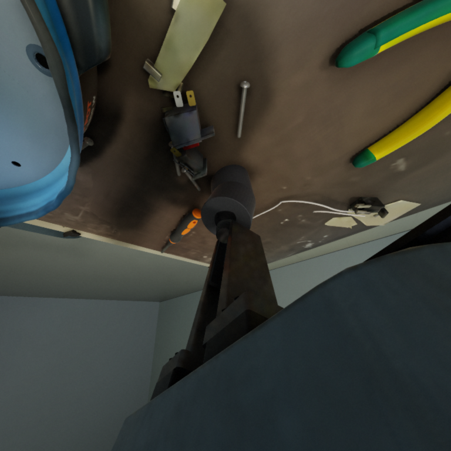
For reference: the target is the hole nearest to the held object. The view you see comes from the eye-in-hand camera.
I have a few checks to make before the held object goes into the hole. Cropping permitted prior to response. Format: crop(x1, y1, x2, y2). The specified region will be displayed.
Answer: crop(180, 190, 280, 290)
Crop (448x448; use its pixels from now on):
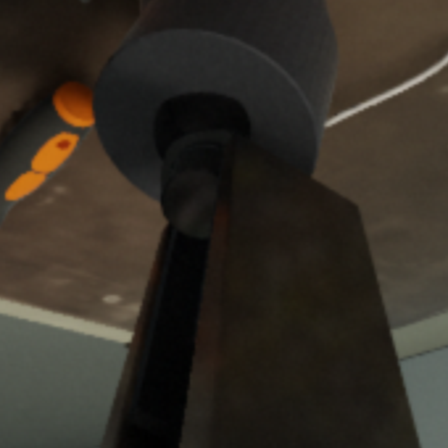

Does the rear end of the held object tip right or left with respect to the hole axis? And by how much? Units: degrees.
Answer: 1 deg right

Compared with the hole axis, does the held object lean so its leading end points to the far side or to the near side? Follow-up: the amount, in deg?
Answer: 17 deg to the far side

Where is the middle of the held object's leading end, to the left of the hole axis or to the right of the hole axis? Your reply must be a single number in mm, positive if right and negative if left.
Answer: +5

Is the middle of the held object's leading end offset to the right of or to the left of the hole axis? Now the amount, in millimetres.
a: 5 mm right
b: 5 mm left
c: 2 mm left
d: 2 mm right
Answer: a

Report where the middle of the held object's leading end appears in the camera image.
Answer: (209, 174)

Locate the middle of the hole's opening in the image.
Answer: (201, 135)

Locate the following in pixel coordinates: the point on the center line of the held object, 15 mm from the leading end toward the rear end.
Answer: (198, 207)

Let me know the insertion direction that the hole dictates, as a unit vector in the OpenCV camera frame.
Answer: [0.26, -0.62, 0.74]

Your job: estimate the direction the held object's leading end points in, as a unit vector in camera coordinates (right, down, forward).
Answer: [0.16, -0.40, 0.90]

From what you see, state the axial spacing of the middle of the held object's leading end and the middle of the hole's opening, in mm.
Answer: 8

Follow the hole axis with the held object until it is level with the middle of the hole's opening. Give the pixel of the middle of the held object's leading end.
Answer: (219, 151)

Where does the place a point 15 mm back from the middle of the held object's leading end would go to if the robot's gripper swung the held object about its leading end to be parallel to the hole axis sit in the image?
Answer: (189, 223)

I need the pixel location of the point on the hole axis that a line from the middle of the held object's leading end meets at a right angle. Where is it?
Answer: (191, 158)

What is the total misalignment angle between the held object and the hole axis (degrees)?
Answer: 17
